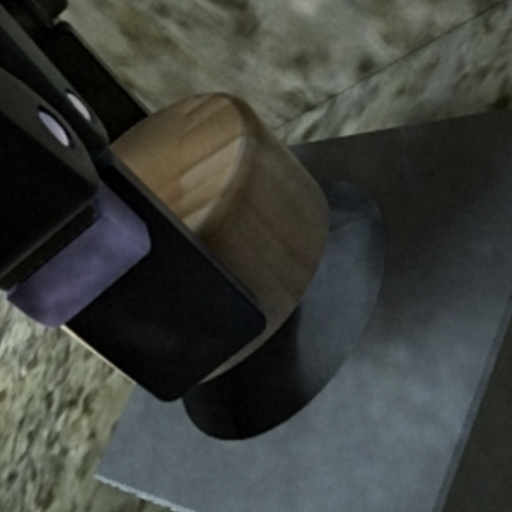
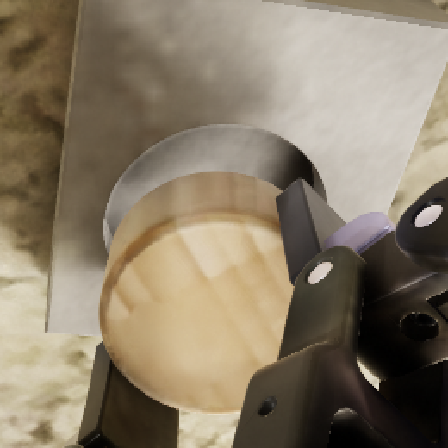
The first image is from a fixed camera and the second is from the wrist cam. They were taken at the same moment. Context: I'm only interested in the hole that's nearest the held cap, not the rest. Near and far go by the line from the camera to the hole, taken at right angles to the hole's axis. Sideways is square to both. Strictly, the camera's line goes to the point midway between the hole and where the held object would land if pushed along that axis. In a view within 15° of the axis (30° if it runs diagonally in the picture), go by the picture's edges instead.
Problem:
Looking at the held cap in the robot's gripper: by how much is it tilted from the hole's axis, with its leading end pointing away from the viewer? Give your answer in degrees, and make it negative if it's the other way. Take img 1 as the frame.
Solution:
3

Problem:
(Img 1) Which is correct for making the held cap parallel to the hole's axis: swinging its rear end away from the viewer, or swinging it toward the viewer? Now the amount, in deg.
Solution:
away, 3 degrees

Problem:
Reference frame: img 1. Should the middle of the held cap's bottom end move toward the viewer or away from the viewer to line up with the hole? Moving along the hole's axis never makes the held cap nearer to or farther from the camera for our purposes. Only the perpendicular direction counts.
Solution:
toward

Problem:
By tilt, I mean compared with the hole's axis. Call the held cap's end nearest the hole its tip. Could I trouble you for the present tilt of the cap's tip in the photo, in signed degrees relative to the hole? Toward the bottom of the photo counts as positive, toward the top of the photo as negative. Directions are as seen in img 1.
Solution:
+9°

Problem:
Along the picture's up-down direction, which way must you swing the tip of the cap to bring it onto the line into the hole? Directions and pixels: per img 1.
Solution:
Upward
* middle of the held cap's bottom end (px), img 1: (219, 277)
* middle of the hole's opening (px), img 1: (273, 305)
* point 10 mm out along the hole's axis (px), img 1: (234, 280)
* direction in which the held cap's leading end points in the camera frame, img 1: [0.56, 0.54, 0.62]
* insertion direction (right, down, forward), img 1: [0.68, 0.42, 0.59]
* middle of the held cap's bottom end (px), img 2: (215, 269)
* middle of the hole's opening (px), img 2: (216, 227)
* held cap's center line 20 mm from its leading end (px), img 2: (217, 316)
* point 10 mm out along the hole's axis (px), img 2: (223, 250)
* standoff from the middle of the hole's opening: 10 mm
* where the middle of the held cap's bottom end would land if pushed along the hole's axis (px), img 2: (209, 245)
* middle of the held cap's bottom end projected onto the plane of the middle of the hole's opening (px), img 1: (258, 301)

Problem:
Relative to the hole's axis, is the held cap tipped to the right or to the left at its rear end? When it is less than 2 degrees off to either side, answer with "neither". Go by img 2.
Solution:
left
